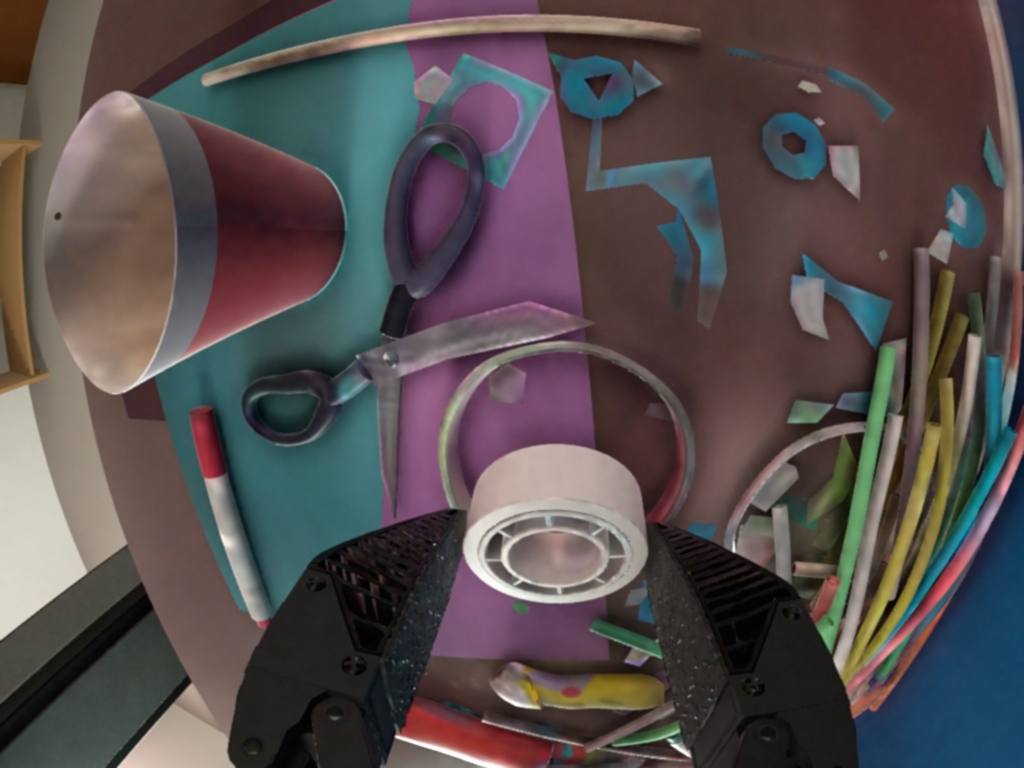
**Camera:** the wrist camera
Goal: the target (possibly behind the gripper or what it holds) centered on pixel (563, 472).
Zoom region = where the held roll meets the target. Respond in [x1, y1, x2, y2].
[380, 210, 810, 640]
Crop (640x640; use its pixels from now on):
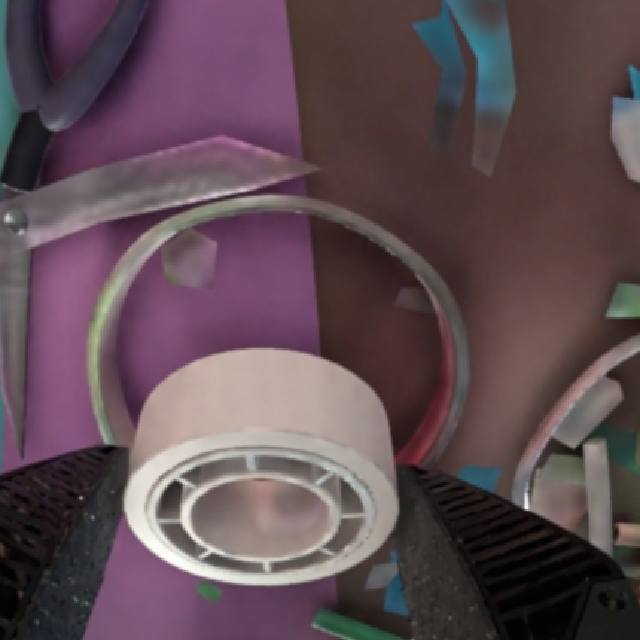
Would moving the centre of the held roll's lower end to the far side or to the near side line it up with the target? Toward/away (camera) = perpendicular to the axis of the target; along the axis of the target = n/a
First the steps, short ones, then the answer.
Leading end at x=263, y=440, target at x=273, y=390
Gap along the axis ≈ 12.3 mm
Pushed straight in, it lands at x=268, y=412
Its miss has a component of 23.0 px to the far side
Scale that way ≈ 3.97 px/mm
Offset = 23.0 / 3.97 = 5.8 mm
Answer: near side
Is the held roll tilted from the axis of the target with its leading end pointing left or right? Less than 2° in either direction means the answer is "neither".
left
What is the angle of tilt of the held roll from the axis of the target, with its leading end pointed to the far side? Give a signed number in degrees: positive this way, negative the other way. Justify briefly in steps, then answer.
If it were straight, the held roll would be seen about 31° from end-on
It's seen about 49° from end-on
Its rear end leans 49 - 31 = 18° to the far side, so its leading end points to the near side
Answer: -18
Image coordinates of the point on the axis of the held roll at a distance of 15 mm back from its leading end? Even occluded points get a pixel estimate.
x=261, y=498
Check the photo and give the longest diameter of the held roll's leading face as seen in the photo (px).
250 px
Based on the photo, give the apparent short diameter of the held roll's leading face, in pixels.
164 px
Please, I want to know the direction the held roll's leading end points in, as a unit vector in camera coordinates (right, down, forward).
[0.10, -0.56, 0.82]
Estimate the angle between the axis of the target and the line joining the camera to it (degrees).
27°
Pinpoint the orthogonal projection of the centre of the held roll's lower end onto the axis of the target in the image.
x=268, y=416
